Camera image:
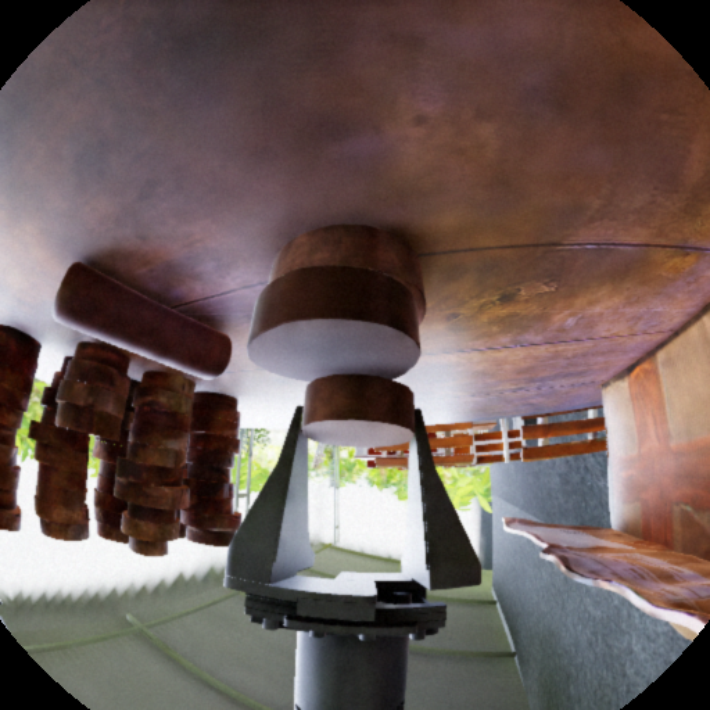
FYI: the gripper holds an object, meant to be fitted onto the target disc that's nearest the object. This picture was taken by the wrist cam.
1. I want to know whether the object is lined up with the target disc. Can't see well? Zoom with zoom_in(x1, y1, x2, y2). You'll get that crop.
zoom_in(190, 170, 540, 520)
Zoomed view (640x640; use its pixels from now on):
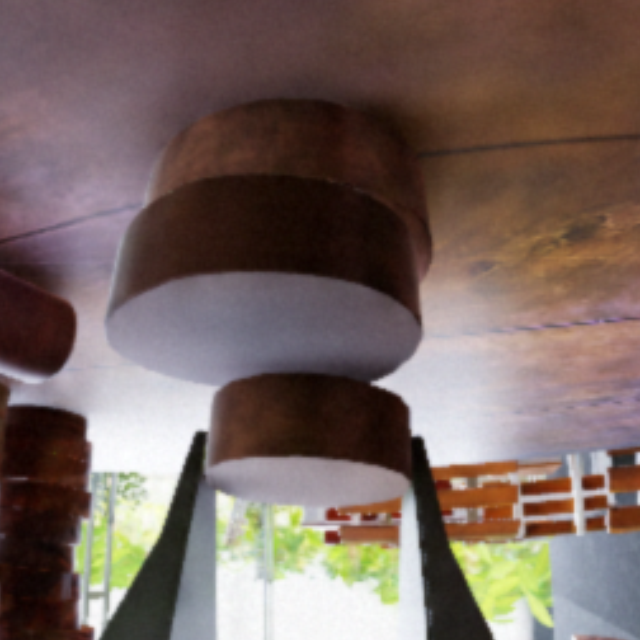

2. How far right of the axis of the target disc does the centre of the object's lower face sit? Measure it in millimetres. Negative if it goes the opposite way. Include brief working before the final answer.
Leading end at (309, 416), target disc at (269, 350)
Gap along the axis ≈ 5.3 mm
Pushed straight on, it lands at (309, 396)
Its miss has a component of 40.1 px right
Scale that way ≈ 4.36 px/mm
Offset = 40.1 / 4.36 = 9.2 mm
So: 9.2

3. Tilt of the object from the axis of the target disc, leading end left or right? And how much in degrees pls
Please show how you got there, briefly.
Leading end at (309, 416)
10 mm back along its center line: (307, 453)
If it were straight, that would be at (308, 454)
The difference has a component of 1.3 px left
At about 3.99 px/mm, that's 1.3 / 3.99 = 0.3 mm
Its rear end leans asin(0.3 / 10) = 2° that way, so its leading end points right
So: 2 degrees right

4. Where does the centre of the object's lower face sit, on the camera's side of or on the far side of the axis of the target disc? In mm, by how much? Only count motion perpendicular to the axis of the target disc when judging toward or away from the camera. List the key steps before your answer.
Leading end at (309, 416), target disc at (269, 350)
Gap along the axis ≈ 5.3 mm
Pushed straight on, it lands at (309, 396)
Its miss has a component of 44.6 px away from the camera
Scale that way ≈ 1.3 px/mm
Offset = 44.6 / 1.3 = 34.3 mm
So: 34.3 mm to the far side

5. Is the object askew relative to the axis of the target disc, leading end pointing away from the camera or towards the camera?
away

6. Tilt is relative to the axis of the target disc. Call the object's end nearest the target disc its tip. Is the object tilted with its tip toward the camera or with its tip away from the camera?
It's tilted 6° with its tip away from the camera.
